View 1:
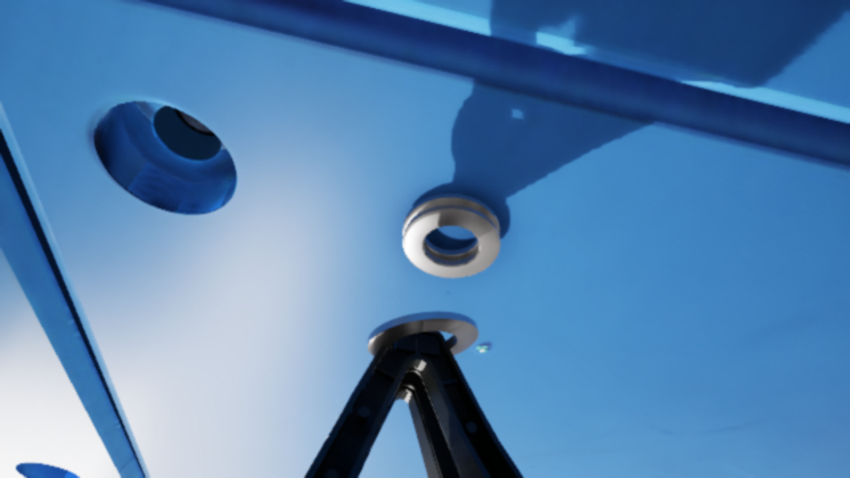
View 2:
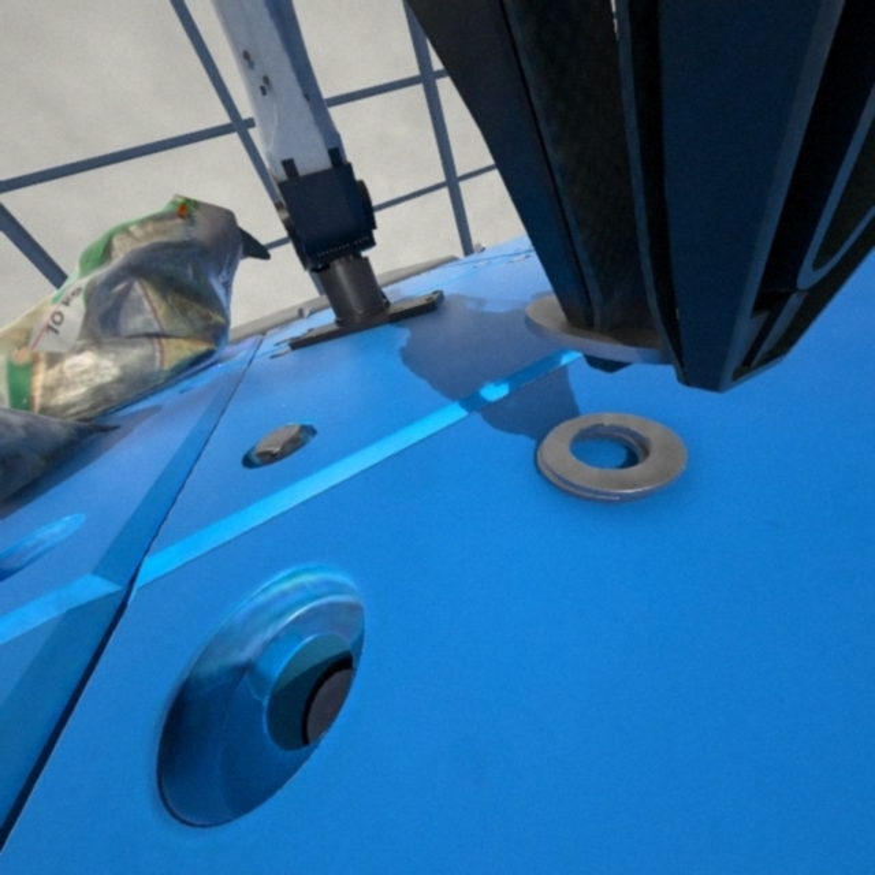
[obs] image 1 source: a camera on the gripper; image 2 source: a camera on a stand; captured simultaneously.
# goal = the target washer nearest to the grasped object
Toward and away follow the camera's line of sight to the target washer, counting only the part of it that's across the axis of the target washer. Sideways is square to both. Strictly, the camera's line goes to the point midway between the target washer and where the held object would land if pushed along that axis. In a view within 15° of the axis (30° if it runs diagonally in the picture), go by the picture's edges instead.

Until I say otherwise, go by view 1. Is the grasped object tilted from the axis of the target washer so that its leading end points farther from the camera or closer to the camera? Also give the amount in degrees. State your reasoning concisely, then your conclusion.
Leading end at (422,335)
10 mm back along its center line: (427,370)
If it were straight, that would be at (420,367)
The difference has a component of 4.6 px farther from the camera
At about 2.1 px/mm, that's 4.6 / 2.1 = 2.2 mm
Its tail end leans asin(2.2 / 10) = 13° that way, so its leading end points closer to the camera
So: Closer, 13°
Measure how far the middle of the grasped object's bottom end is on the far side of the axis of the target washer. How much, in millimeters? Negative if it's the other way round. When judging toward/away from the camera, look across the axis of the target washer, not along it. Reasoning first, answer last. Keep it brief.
View 1: leading end at (422,335), target washer at (451,247)
View 2: leading end at (613,330), target washer at (607,444)
Let g be the gap along the axis, d the offset away from view 1's camera, and s the offset to the right in view 1
s ≈ -6.7 mm
In view 1 it looks 24.1 mm out along the axis: 0.71 g + 0.71 d + 0.02 s = 24.1
In view 2 it looks 19.4 mm out along the axis: 0.78 g - 0.28 d + 0.56 s = 19.4
Solving: g = 30.9 mm, d = 3.3 mm
So: 3.3
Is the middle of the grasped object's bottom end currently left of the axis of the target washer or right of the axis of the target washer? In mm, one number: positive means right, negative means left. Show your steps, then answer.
Leading end at (422,335), target washer at (451,247)
Gap along the axis ≈ 30.7 mm
Pushed straight on, it lands at (429,253)
Its miss has a component of 21.5 px left
Scale that way ≈ 3.23 px/mm
Offset = 21.5 / 3.23 = 6.7 mm
So: -6.7
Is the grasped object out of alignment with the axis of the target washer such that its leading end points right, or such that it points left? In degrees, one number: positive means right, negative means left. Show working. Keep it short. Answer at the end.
Leading end at (422,335)
10 mm back along its center line: (427,370)
If it were straight, that would be at (420,367)
The difference has a component of 7.6 px right
At about 3.86 px/mm, that's 7.6 / 3.86 = 2.0 mm
Its tail end leans asin(2.0 / 10) = 12° that way, so its leading end points left
So: -12
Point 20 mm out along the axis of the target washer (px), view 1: (449,297)
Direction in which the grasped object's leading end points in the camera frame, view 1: [-0.13, -0.84, 0.53]
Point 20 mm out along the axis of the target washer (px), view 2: (611,368)
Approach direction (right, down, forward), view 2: [0.28, 0.80, 0.54]
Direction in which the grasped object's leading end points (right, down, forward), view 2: [-0.01, 0.79, 0.61]
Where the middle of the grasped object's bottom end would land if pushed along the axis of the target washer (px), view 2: (607,464)
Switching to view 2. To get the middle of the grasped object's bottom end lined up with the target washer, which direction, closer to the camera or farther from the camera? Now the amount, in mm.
Farther, 7.5 mm
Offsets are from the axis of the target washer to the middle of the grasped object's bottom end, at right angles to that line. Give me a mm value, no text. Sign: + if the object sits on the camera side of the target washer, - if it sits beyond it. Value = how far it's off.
7.5
